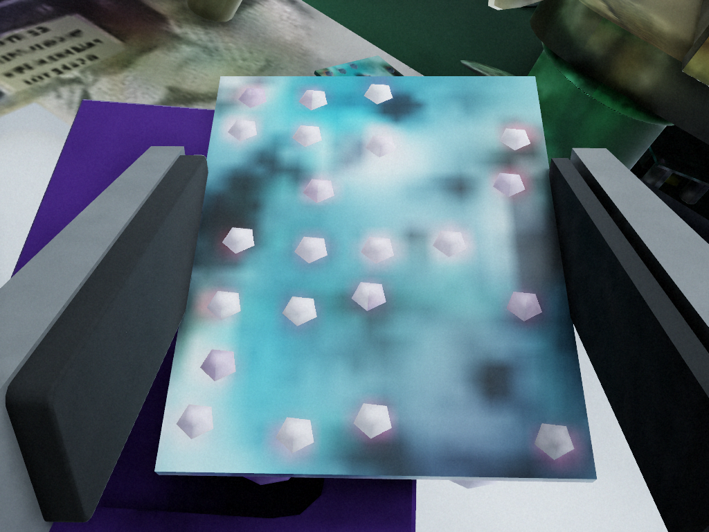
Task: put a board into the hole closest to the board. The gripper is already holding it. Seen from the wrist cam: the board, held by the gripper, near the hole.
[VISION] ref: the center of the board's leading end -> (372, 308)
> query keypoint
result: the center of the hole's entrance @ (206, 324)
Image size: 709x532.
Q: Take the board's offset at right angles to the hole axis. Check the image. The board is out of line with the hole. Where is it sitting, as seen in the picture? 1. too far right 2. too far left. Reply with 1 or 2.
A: 1
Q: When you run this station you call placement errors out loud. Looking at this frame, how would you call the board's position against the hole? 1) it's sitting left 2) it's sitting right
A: 2
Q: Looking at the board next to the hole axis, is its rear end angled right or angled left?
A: Left
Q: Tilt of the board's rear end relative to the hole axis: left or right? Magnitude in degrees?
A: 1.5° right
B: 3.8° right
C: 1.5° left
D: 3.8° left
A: D
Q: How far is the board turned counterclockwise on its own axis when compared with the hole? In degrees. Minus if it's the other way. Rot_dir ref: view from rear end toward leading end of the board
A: +1.9
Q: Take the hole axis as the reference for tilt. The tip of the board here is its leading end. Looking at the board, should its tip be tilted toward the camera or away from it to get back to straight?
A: toward
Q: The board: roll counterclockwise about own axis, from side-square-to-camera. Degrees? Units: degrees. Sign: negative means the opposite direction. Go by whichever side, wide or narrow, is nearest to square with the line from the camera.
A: -1.1
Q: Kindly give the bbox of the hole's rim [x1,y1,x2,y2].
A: [12, 174, 351, 525]
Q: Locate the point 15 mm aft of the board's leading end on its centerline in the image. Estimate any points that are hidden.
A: (372, 251)
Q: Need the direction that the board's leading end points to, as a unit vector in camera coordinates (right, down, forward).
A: [0.02, 0.50, 0.87]
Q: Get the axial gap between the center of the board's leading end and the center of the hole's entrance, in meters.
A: 0.002 m
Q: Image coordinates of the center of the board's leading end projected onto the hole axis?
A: (203, 316)
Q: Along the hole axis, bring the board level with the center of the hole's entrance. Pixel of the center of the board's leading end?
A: (371, 316)
